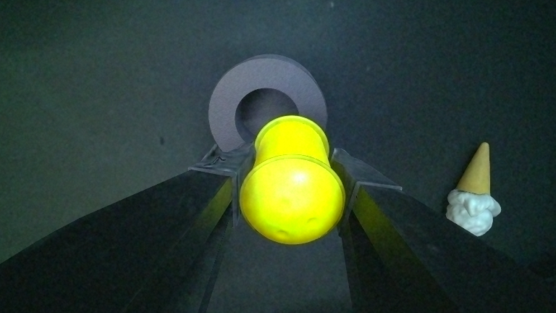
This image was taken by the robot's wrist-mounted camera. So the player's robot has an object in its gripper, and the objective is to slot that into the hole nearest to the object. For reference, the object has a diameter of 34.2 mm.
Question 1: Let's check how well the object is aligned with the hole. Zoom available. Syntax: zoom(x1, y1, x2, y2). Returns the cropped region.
zoom(180, 50, 400, 270)
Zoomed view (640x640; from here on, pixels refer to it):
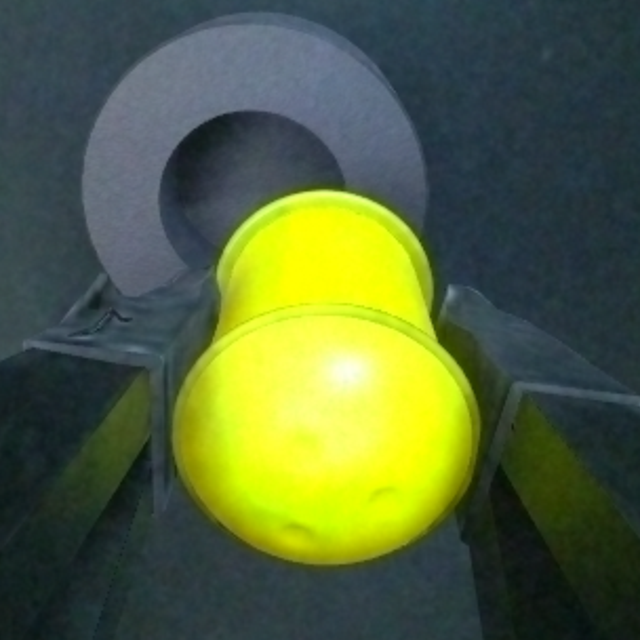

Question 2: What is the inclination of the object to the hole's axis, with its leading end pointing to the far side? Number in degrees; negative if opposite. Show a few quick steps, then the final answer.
Leading end at [322, 294]
30 mm back along its center line: [324, 392]
If it were straight, that would be at [325, 394]
The difference has a component of 2.0 px to the near side
At about 7.09 px/mm, that's 2.0 / 7.09 = 0.3 mm
Its rear end leans asin(0.3 / 30) = 1° that way, so its leading end points to the far side
=> 1

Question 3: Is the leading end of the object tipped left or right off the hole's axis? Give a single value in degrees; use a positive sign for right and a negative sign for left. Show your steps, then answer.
Leading end at [322, 294]
30 mm back along its center line: [324, 392]
If it were straight, that would be at [325, 394]
The difference has a component of 1.2 px left
At about 8.23 px/mm, that's 1.2 / 8.23 = 0.1 mm
Its rear end leans asin(0.1 / 30) = 0° that way
=> 0

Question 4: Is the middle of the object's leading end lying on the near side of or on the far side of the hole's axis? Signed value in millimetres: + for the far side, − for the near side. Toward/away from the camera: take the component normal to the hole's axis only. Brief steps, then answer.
Leading end at [322, 294], hole at [253, 206]
Gap along the axis ≈ 29.6 mm
Pushed straight in, it lands at [321, 232]
Its miss has a component of 18.4 px to the far side
Scale that way ≈ 4.95 px/mm
Offset = 18.4 / 4.95 = 3.7 mm
=> 3.7

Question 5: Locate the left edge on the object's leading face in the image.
[215, 282]

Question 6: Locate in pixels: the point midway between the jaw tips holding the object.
[329, 291]

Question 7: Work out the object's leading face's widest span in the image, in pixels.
217 px

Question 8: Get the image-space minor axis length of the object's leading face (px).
198 px

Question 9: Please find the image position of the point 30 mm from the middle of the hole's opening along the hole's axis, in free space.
[238, 264]

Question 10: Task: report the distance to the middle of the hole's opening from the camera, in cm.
14.4 cm

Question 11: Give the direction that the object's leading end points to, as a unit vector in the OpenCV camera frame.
[0.04, -0.41, 0.91]

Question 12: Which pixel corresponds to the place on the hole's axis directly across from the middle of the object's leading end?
[238, 263]
